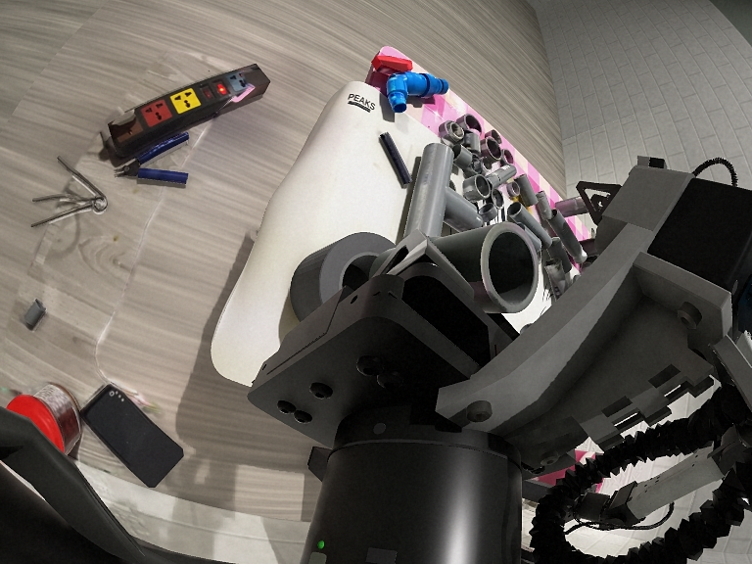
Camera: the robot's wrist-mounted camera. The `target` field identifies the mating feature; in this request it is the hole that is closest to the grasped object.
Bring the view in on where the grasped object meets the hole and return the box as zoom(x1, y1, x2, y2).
zoom(300, 140, 590, 430)
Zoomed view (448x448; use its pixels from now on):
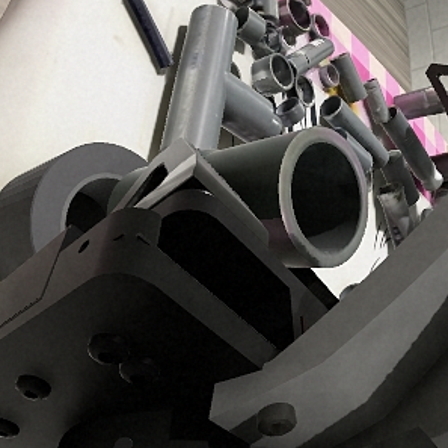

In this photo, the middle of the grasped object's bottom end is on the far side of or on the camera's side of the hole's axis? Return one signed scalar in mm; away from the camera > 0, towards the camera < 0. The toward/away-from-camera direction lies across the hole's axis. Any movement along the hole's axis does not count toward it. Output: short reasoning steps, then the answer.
Leading end at (151, 216), hole at (111, 227)
Gap along the axis ≈ 25.5 mm
Pushed straight in, it lands at (116, 222)
Its miss has a component of 5.7 px away from the camera
Scale that way ≈ 1.95 px/mm
Offset = 5.7 / 1.95 = 2.9 mm
Final answer: 2.9

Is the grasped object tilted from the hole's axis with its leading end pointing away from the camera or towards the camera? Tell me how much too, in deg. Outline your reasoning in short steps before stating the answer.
If it were straight, the grasped object would be seen about 37° from end-on
It's seen about 30° from end-on
Its rear end leans 37 - 30 = 7° towards the camera, so its leading end points away from the camera
Final answer: 7° away
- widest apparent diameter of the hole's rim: 101 px
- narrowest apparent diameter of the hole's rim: 86 px
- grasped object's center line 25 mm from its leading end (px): (187, 212)
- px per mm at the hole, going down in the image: 2.3
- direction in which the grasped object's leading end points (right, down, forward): [-0.44, 0.05, 0.90]
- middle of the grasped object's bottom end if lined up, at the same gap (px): (146, 221)
